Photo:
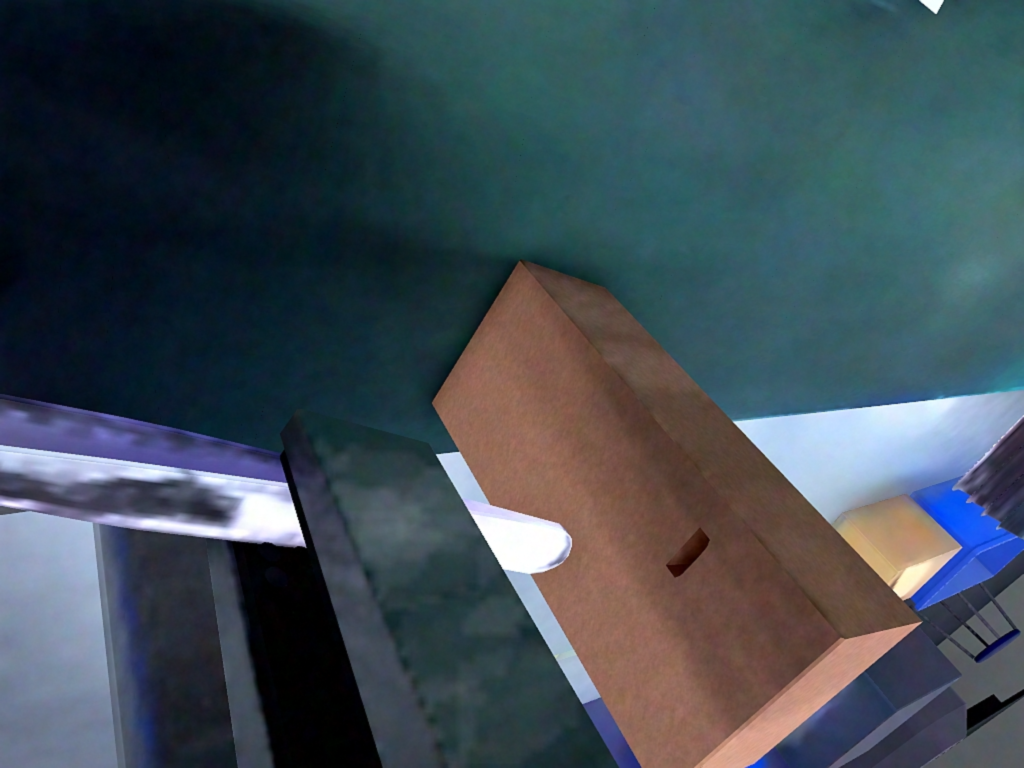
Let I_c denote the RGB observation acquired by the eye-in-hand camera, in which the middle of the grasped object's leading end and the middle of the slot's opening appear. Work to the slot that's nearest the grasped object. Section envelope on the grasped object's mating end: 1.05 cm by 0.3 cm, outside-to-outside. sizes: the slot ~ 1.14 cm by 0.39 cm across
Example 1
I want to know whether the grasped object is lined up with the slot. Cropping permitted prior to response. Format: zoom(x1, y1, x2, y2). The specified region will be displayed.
zoom(420, 410, 720, 710)
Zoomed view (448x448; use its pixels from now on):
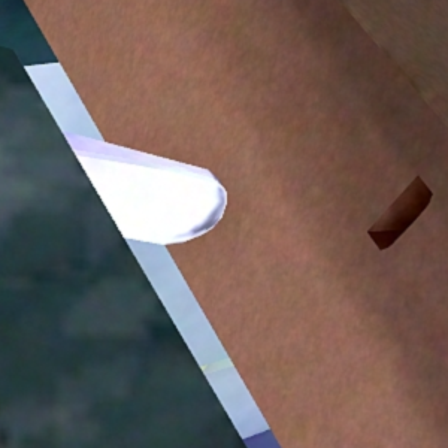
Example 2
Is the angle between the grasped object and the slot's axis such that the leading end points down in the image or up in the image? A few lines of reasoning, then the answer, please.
Leading end at [213, 214]
10 mm back along its center line: [152, 203]
If it were straight, that would be at [151, 216]
The difference has a component of 13.1 px up in the image
At about 9.15 px/mm, that's 13.1 / 9.15 = 1.4 mm
Its rear end leans asin(1.4 / 10) = 8° that way, so its leading end points down in the image
So: down
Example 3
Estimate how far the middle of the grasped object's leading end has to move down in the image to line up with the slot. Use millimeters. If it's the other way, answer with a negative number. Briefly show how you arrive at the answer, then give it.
Leading end at [213, 214], slot at [400, 215]
Gap along the axis ≈ 29.8 mm
Pushed straight in, it lands at [363, 209]
Its miss has a component of 6.8 px up in the image
Scale that way ≈ 7.66 px/mm
Offset = 6.8 / 7.66 = 0.9 mm
So: 0.9
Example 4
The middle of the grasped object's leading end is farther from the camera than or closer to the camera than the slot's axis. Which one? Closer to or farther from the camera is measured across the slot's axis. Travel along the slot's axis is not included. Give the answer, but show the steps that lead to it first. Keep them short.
Leading end at [213, 214], slot at [400, 215]
Gap along the axis ≈ 29.8 mm
Pushed straight in, it lands at [363, 209]
Its miss has a component of 36.2 px farther from the camera
Scale that way ≈ 6.22 px/mm
Offset = 36.2 / 6.22 = 5.8 mm
So: farther
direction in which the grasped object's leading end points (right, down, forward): [0.72, 0.27, 0.64]
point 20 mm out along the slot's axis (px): [304, 218]
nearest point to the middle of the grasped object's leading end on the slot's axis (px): [250, 220]
